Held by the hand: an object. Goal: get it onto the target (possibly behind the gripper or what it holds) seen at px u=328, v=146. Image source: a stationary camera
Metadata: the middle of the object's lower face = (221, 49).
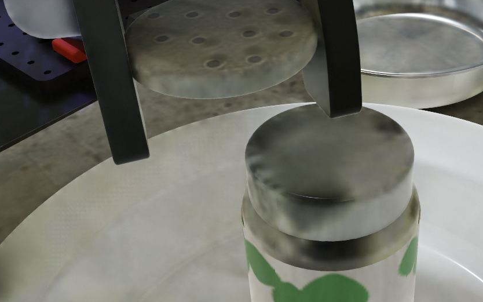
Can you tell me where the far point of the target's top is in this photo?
(321, 100)
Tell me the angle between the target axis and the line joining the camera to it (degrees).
53°
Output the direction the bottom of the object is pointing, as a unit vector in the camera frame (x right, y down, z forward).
[0.06, 0.81, 0.58]
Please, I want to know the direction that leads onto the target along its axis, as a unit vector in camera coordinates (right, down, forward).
[0.05, 0.81, 0.58]
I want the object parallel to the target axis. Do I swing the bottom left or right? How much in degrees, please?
left, 1°
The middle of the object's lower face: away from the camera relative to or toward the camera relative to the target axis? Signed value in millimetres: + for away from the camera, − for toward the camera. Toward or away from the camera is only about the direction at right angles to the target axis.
-9
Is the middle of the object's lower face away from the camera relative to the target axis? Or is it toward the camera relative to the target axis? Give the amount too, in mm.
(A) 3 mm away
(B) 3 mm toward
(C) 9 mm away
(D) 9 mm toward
D
